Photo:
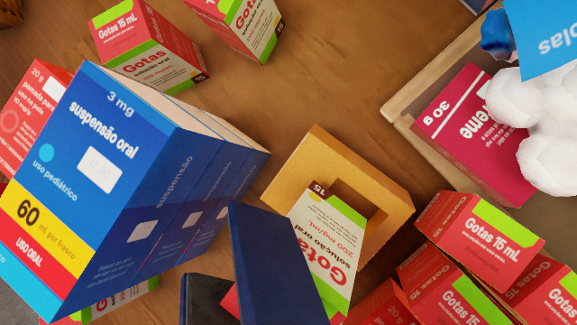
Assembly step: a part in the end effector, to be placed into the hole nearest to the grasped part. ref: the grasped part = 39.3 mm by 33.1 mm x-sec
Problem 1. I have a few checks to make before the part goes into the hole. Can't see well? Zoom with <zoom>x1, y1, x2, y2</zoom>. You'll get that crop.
<zoom>240, 100, 420, 280</zoom>
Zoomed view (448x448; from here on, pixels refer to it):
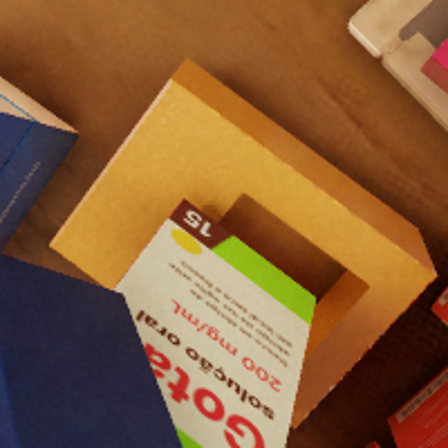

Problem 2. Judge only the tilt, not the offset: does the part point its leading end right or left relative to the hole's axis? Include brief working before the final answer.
Leading end at (210, 295)
30 mm back along its center line: (182, 351)
If it were straight, that would be at (198, 352)
The difference has a component of 15.4 px left
At about 4.73 px/mm, that's 15.4 / 4.73 = 3.3 mm
Its rear end leans asin(3.3 / 30) = 6° that way, so its leading end points right
Final answer: Right

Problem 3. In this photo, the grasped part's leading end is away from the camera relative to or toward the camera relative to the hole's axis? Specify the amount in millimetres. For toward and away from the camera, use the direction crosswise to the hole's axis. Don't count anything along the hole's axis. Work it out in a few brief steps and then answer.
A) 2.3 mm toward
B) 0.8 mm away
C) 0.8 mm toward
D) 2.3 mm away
Leading end at (210, 295), hole at (265, 287)
Gap along the axis ≈ 15.9 mm
Pushed straight in, it lands at (215, 271)
Its miss has a component of 8.1 px toward the camera
Scale that way ≈ 3.57 px/mm
Offset = 8.1 / 3.57 = 2.3 mm
Final answer: A

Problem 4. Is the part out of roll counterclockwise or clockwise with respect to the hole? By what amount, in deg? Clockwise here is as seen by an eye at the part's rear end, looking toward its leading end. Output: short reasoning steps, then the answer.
Across its leading end, its midline runs from (146, 246) to (275, 345)
Matched to the hole, that would run from (147, 245) to (274, 346)
So it's rolled about 1° counterclockwise
Final answer: Counterclockwise, 1 deg
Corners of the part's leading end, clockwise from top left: (183, 196), (317, 297), (236, 390), (111, 294)
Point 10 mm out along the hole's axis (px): (264, 303)
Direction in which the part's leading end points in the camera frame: [0.29, -0.25, 0.92]
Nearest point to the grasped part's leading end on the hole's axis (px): (264, 313)
